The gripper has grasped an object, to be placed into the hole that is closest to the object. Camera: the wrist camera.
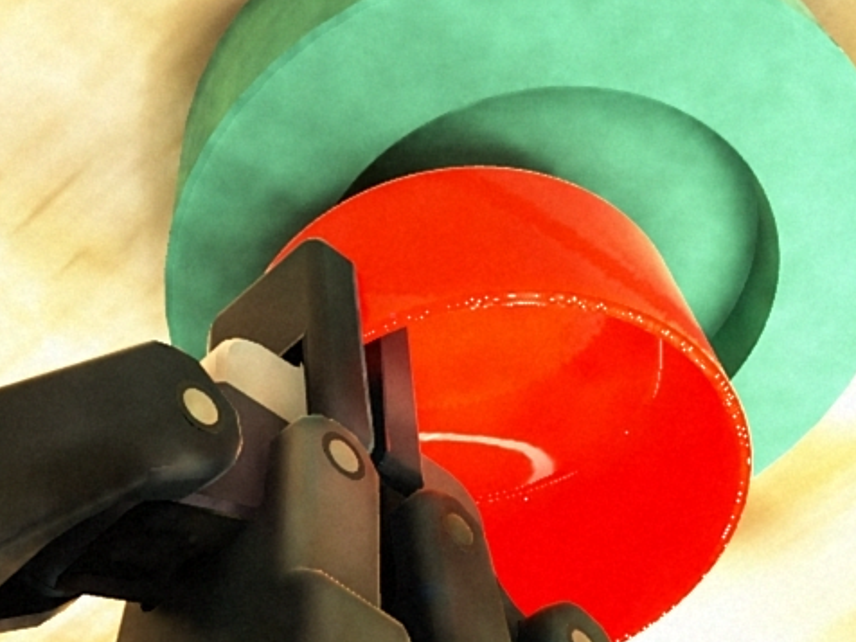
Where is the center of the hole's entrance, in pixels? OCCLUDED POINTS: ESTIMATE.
(546, 299)

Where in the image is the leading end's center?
(460, 353)

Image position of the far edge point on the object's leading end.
(499, 507)

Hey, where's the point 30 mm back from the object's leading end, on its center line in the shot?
(489, 487)

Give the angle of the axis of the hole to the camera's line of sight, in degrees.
38°

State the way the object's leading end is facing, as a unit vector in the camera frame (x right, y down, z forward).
[-0.15, -0.49, 0.86]

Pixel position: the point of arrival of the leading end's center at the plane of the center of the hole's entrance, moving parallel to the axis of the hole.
(457, 338)

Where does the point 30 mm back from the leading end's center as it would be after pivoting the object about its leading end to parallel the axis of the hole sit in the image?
(484, 490)

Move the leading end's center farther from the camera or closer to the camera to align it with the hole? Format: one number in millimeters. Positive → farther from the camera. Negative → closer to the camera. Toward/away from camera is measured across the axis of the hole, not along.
-4

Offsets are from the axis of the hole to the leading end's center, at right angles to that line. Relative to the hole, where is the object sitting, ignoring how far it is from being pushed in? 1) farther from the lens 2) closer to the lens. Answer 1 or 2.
1

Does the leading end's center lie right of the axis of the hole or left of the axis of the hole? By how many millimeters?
left, 15 mm

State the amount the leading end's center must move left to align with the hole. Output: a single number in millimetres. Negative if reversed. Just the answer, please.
-15

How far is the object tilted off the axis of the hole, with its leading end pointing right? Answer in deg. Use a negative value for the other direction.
-1

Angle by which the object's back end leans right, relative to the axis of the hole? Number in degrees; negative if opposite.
1
